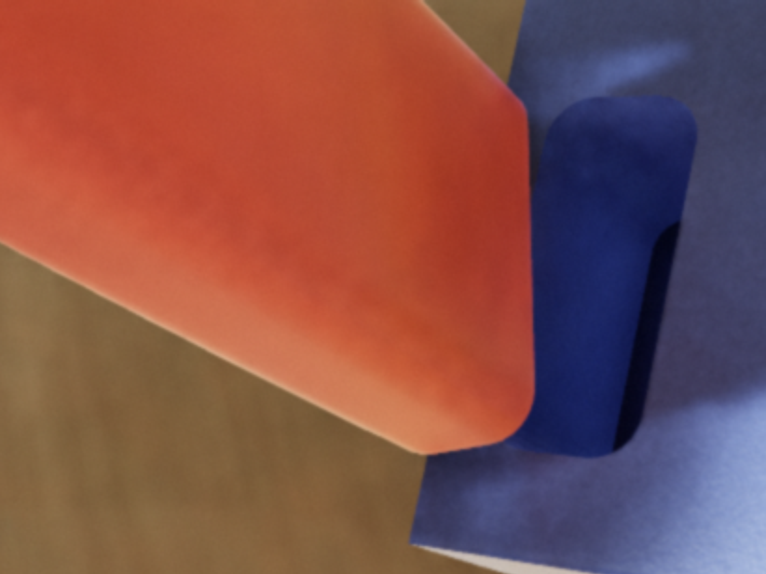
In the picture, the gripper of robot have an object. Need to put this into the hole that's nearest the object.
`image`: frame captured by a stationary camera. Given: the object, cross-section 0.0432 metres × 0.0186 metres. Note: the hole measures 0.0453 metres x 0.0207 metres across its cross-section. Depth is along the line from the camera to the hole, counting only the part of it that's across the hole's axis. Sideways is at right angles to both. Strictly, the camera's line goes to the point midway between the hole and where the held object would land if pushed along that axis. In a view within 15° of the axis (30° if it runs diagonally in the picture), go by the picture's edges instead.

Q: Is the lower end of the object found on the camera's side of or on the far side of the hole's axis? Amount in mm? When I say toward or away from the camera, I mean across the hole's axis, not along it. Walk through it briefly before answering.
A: Leading end at (462, 270), hole at (591, 272)
Gap along the axis ≈ 11.7 mm
Pushed straight in, it lands at (510, 305)
Its miss has a component of 44.2 px away from the camera
Scale that way ≈ 6.86 px/mm
Offset = 44.2 / 6.86 = 6.4 mm
Answer: 6.4 mm to the far side
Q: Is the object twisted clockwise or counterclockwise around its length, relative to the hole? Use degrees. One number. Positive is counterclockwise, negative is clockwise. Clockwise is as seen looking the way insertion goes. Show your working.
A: Across its leading end, its midline runs from (460, 102) to (463, 450)
Matched to the hole, that would run from (501, 95) to (421, 451)
So it's rolled about 15° counterclockwise
Answer: 15
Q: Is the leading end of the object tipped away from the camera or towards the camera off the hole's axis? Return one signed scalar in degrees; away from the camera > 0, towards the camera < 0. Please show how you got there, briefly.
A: Leading end at (462, 270)
50 mm back along its center line: (133, 25)
If it were straight, that would be at (134, 32)
The difference has a component of 4.5 px away from the camera
At about 8.63 px/mm, that's 4.5 / 8.63 = 0.5 mm
Its rear end leans asin(0.5 / 50) = 1° that way, so its leading end points towards the camera
Answer: -1
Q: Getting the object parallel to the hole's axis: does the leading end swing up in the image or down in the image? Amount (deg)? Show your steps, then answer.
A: Leading end at (462, 270)
50 mm back along its center line: (133, 25)
If it were straight, that would be at (134, 32)
The difference has a component of 5.3 px up in the image
At about 12.83 px/mm, that's 5.3 / 12.83 = 0.4 mm
Its rear end leans asin(0.4 / 50) = 0° that way
Answer: 0 degrees
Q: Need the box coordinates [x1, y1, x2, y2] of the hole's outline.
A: [490, 96, 695, 457]
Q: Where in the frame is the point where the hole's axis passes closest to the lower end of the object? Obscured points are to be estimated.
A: (548, 233)
